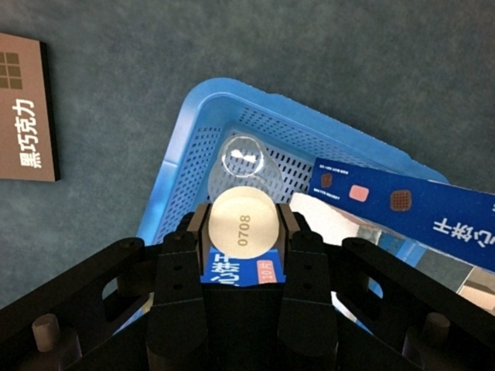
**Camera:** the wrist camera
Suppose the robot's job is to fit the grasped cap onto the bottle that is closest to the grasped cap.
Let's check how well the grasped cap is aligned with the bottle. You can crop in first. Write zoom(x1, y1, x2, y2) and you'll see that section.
zoom(200, 130, 320, 250)
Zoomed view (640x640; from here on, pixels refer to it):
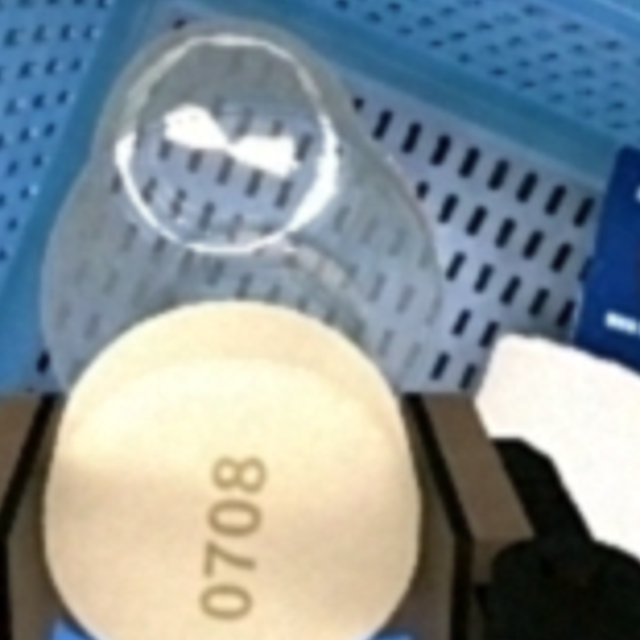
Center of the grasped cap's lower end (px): (232, 454)
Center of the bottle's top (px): (248, 379)
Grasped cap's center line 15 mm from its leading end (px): (232, 531)
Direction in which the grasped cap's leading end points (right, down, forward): [-0.01, -0.39, 0.92]
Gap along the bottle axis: 32 mm
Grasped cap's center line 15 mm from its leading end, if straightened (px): (234, 514)
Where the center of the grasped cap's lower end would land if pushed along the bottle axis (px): (229, 358)
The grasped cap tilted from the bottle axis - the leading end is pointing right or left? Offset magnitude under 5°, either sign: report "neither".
neither
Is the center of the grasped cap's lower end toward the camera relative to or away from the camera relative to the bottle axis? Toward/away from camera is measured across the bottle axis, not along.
Toward
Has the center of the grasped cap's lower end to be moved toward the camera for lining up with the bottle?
No
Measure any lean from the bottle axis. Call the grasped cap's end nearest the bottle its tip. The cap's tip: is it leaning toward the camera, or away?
toward
